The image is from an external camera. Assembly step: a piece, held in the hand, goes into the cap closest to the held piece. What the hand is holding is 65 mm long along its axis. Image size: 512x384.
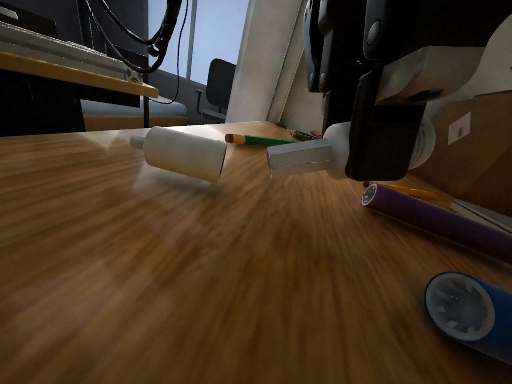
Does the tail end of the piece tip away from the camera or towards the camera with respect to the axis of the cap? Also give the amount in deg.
7° towards
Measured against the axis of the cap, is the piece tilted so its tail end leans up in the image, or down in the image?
up
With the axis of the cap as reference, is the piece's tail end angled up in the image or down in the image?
up
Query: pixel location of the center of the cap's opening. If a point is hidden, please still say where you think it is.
[222, 163]
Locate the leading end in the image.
[269, 163]
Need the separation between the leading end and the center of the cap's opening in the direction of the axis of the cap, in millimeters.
20.5
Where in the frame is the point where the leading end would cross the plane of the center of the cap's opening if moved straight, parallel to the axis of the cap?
[225, 151]
